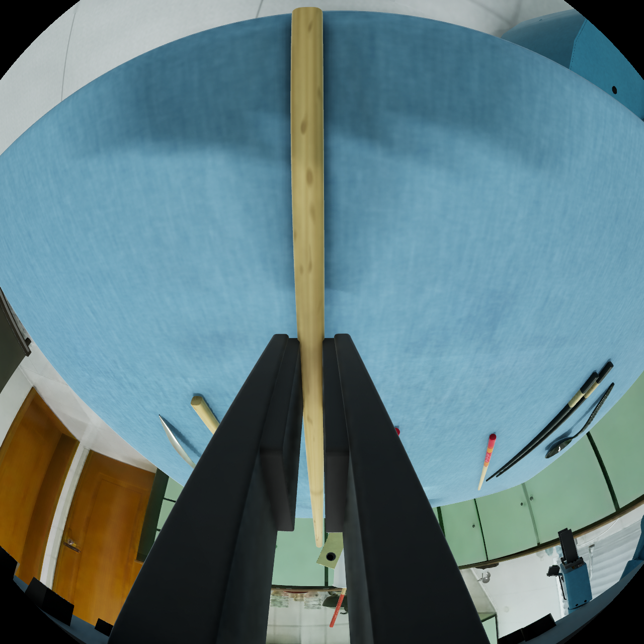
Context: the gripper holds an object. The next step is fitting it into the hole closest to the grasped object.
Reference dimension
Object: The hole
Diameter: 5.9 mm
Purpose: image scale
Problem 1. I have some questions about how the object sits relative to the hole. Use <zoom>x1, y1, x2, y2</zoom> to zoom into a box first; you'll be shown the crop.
<zoom>260, 510, 360, 610</zoom>
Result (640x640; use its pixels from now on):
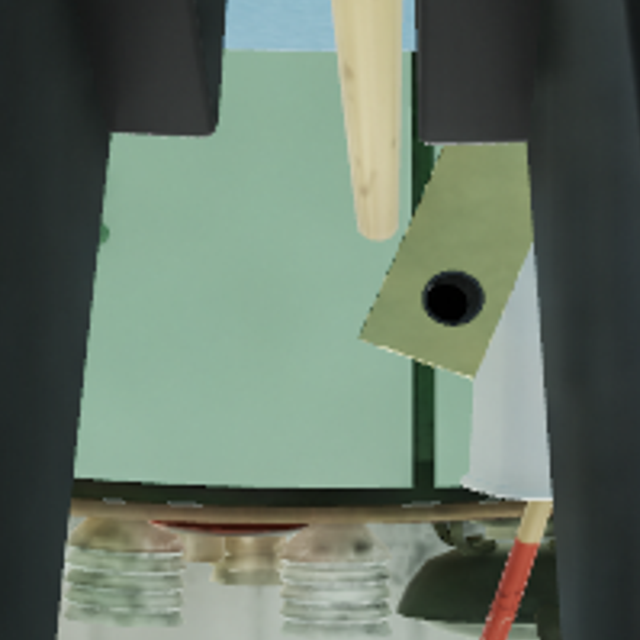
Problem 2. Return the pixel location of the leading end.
(378, 225)
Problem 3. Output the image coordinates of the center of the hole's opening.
(453, 298)
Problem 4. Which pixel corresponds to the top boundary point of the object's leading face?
(378, 207)
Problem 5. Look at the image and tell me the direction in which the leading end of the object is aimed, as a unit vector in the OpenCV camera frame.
[0.01, 0.91, 0.42]
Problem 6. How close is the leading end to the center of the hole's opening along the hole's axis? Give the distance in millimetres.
Can't tell exactly from nearly end-on: about 17 to 40 mm. A look from the side would help.
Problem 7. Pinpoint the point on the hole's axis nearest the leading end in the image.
(462, 290)
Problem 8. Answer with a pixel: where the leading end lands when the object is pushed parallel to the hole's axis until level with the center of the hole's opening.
(380, 241)
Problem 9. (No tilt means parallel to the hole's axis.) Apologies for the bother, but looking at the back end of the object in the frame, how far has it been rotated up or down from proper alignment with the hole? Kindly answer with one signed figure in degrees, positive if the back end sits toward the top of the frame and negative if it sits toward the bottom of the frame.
+15.6°
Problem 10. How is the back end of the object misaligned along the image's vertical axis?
Tilted up
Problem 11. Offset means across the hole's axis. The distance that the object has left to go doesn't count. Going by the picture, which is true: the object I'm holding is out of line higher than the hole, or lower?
higher
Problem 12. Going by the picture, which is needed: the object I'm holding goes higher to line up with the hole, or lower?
lower
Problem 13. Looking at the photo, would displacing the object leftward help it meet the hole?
No
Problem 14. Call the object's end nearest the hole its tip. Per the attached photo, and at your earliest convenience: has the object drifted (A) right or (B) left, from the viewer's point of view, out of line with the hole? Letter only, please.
B
